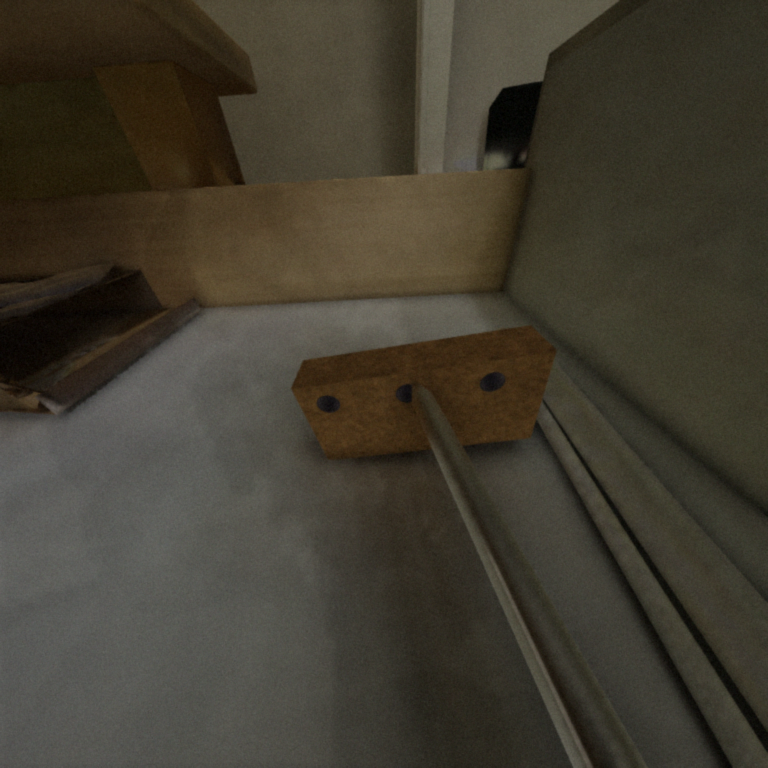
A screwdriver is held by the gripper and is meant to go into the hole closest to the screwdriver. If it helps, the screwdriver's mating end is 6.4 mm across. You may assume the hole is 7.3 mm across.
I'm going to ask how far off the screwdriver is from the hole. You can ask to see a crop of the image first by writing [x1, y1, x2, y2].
[340, 350, 490, 500]
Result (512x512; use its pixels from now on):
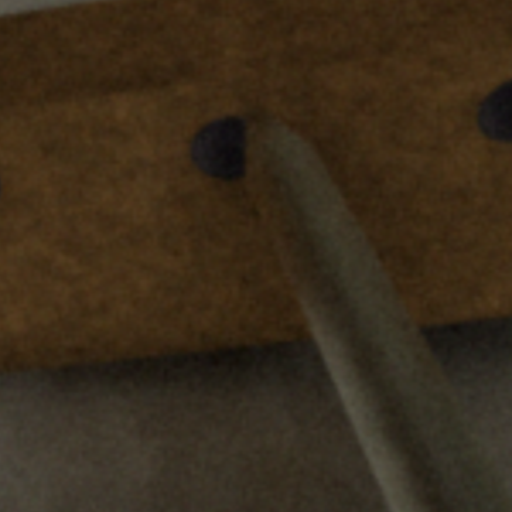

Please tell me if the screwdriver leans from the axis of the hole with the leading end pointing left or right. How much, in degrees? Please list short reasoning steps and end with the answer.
Leading end at (255, 117)
30 mm back along its center line: (390, 379)
If it were straight, that would be at (303, 408)
The difference has a component of 89.9 px right
At about 15.86 px/mm, that's 89.9 / 15.86 = 5.7 mm
Its back end leans asin(5.7 / 30) = 11° that way, so its leading end points left
Answer: Left, 11°

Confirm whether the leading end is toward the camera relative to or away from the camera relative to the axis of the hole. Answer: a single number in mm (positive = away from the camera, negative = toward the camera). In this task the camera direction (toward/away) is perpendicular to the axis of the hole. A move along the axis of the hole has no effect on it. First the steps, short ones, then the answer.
Leading end at (255, 117), hole at (231, 149)
Gap along the axis ≈ 1.6 mm
Pushed straight in, it lands at (253, 106)
Its miss has a component of 38.9 px toward the camera
Scale that way ≈ 8.06 px/mm
Offset = 38.9 / 8.06 = 4.8 mm
Answer: -4.8
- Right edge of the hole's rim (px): (269, 143)
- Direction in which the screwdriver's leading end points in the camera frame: [-0.19, -0.55, 0.81]
